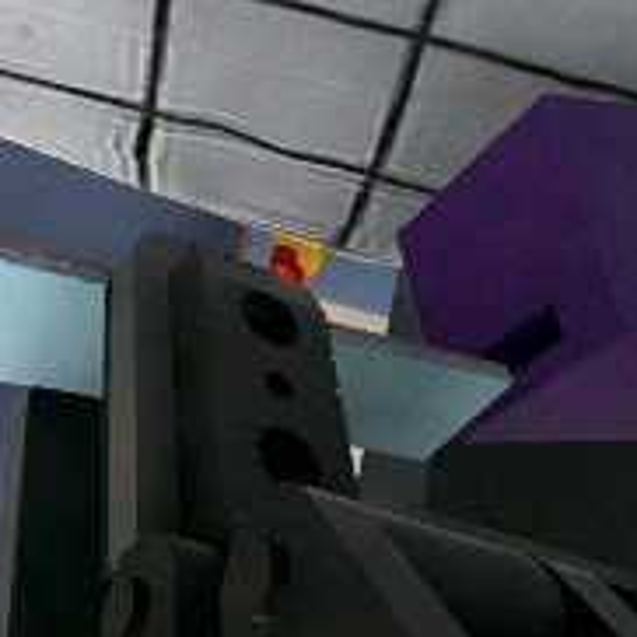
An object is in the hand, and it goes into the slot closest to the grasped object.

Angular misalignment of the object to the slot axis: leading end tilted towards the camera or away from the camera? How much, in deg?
away, 5°
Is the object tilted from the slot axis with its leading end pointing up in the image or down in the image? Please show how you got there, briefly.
Leading end at (463, 414)
50 mm back along its center line: (133, 342)
If it were straight, that would be at (110, 415)
The difference has a component of 72.9 px up in the image
At about 8.82 px/mm, that's 72.9 / 8.82 = 8.3 mm
Its tail end leans asin(8.3 / 50) = 10° that way, so its leading end points down in the image
Answer: down
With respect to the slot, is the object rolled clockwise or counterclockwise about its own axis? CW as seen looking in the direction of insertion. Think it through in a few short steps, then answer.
Across its leading end, its midline runs from (460, 405) to (467, 423)
Matched to the slot, that would run from (462, 404) to (465, 424)
So it's rolled about 12° counterclockwise
Answer: counterclockwise
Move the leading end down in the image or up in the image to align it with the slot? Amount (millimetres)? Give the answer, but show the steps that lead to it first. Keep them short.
Leading end at (463, 414), slot at (509, 353)
Gap along the axis ≈ 8.9 mm
Pushed straight in, it lands at (517, 414)
Its miss has a component of 60.7 px down in the image
Scale that way ≈ 7.43 px/mm
Offset = 60.7 / 7.43 = 8.2 mm
Answer: up, 8.2 mm
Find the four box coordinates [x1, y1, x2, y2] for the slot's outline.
[461, 301, 565, 401]
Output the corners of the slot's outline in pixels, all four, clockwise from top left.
(461, 367), (552, 301), (565, 338), (471, 401)
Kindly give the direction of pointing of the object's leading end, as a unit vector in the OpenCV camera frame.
[0.87, 0.26, 0.43]
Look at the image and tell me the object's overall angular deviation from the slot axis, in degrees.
11°
